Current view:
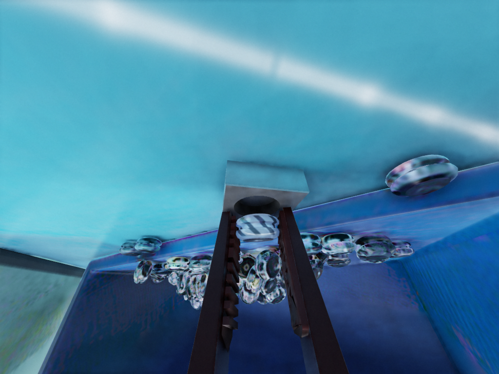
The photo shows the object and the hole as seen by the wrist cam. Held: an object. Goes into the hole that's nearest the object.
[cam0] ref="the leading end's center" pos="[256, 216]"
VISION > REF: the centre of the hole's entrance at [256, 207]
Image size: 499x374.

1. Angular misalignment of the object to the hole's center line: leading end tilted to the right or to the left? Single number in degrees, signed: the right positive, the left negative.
0

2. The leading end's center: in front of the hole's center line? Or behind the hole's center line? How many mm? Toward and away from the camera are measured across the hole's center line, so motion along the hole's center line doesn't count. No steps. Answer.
5.7 mm behind

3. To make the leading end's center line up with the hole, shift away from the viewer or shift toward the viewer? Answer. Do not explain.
Toward

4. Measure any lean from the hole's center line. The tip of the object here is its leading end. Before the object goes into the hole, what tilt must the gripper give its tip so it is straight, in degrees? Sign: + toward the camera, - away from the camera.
-11°

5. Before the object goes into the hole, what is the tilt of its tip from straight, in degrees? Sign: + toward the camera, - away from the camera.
+11°

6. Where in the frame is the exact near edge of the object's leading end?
[256, 211]

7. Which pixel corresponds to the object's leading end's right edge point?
[275, 215]

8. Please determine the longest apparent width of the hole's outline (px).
46

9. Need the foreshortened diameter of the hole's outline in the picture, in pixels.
21

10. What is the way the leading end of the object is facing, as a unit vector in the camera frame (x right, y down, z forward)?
[-0.04, -0.91, 0.41]

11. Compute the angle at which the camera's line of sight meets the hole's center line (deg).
63

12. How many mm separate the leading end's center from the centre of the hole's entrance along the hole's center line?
2.3 mm

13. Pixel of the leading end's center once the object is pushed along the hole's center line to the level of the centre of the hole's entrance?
[256, 212]
